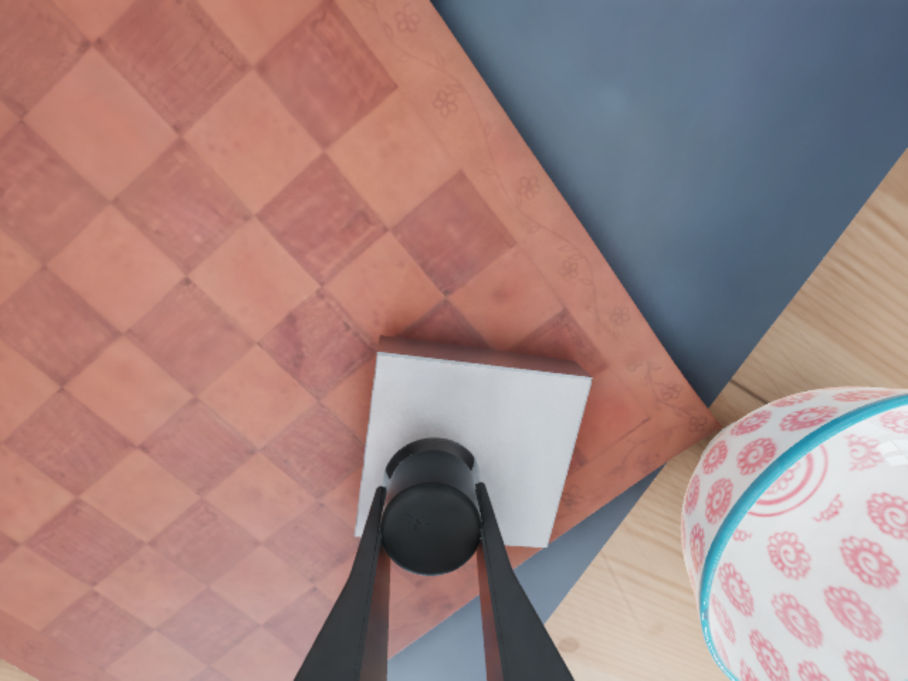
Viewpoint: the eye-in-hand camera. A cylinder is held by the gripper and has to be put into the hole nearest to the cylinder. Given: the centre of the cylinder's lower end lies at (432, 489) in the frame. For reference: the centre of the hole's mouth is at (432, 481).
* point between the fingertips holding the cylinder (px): (435, 494)
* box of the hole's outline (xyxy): [382, 437, 480, 521]

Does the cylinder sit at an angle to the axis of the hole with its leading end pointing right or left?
right

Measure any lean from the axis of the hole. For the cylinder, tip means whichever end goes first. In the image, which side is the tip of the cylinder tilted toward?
Right
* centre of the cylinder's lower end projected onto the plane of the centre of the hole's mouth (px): (431, 481)

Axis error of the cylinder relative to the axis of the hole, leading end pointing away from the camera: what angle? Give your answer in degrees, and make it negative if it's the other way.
7

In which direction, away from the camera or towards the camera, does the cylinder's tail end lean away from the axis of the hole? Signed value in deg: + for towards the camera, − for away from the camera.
7
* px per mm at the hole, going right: 2.9
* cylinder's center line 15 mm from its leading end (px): (431, 515)

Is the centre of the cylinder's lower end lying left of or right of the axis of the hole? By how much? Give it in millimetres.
0.2 mm left
